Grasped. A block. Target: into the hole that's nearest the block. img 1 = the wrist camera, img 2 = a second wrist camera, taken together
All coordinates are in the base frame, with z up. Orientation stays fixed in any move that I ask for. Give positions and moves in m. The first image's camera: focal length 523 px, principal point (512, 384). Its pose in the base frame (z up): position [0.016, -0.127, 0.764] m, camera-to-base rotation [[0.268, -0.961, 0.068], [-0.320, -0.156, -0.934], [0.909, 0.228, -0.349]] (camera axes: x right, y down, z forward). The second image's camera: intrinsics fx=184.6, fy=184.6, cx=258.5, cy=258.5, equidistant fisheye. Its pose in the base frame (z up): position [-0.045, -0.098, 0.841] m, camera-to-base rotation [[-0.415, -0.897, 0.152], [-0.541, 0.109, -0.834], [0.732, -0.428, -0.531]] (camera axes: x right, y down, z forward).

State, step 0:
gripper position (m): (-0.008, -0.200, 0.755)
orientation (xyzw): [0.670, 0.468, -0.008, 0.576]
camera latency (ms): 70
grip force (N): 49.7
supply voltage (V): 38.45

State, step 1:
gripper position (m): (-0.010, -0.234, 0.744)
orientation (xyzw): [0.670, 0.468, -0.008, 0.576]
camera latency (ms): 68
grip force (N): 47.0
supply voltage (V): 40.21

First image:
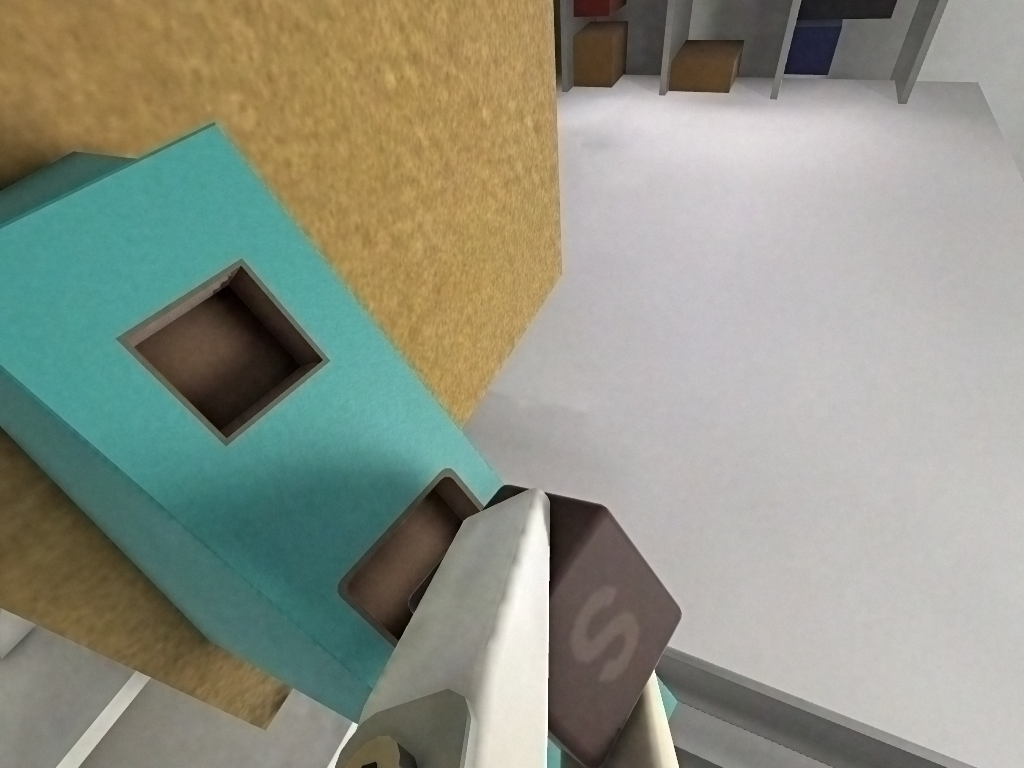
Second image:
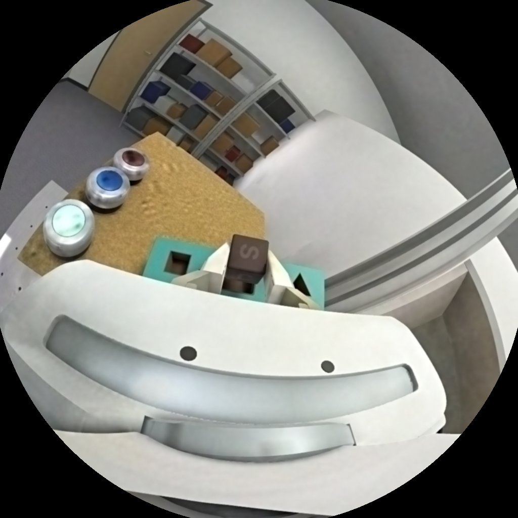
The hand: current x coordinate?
-0.010 m
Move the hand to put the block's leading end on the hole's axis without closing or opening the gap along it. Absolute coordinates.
(-0.012, -0.231, 0.742)
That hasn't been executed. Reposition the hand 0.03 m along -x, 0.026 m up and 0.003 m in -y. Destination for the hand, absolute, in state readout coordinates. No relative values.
(-0.040, -0.237, 0.770)
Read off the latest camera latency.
68 ms
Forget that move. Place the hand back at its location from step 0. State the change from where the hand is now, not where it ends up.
(0.002, 0.034, 0.011)
